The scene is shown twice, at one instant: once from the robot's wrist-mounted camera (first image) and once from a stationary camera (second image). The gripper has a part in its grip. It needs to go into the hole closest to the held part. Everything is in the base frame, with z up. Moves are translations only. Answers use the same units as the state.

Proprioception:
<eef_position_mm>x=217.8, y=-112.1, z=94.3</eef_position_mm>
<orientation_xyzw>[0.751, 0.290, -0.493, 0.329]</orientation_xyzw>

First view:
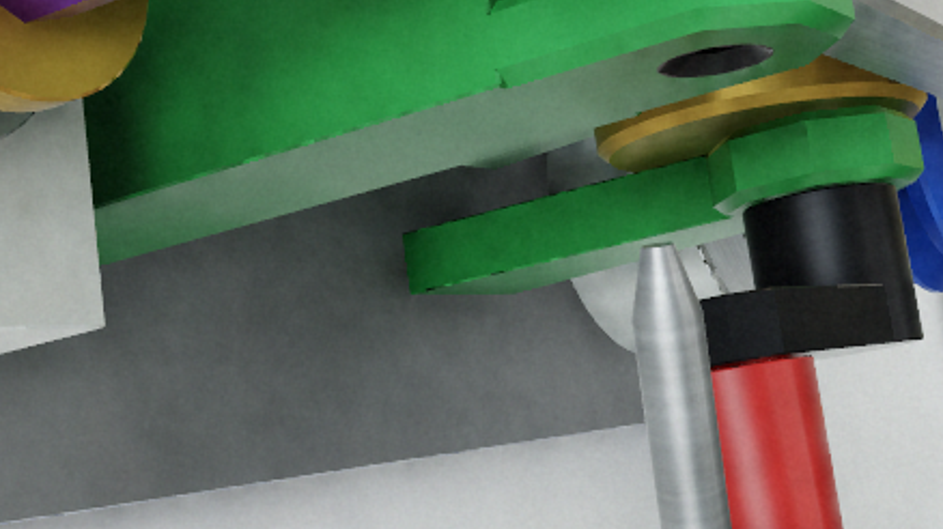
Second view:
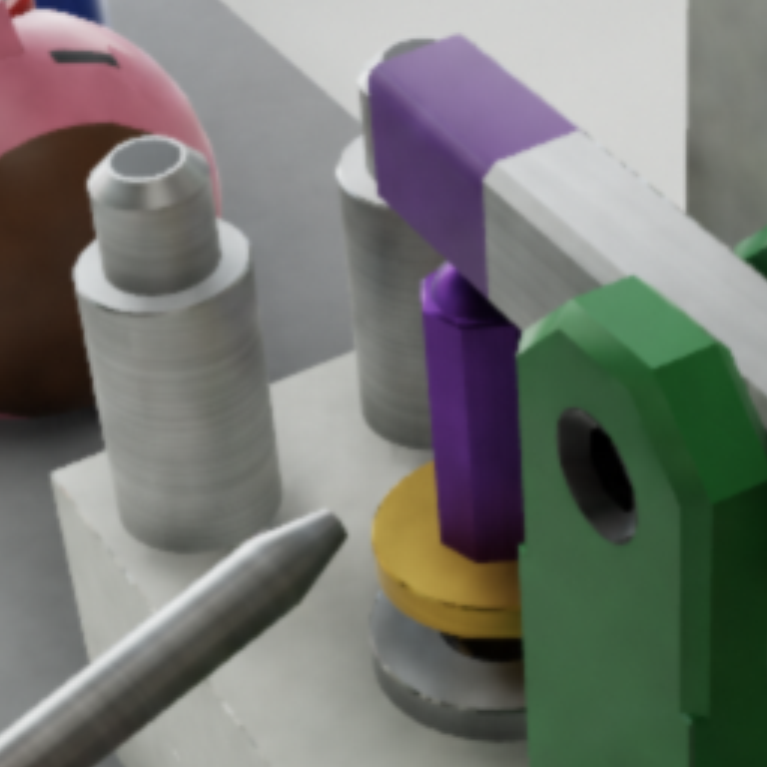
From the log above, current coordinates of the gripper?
x=217.8, y=-112.1, z=94.3
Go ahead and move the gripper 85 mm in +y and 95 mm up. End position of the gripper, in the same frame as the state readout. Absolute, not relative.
x=217.8, y=-27.1, z=189.3
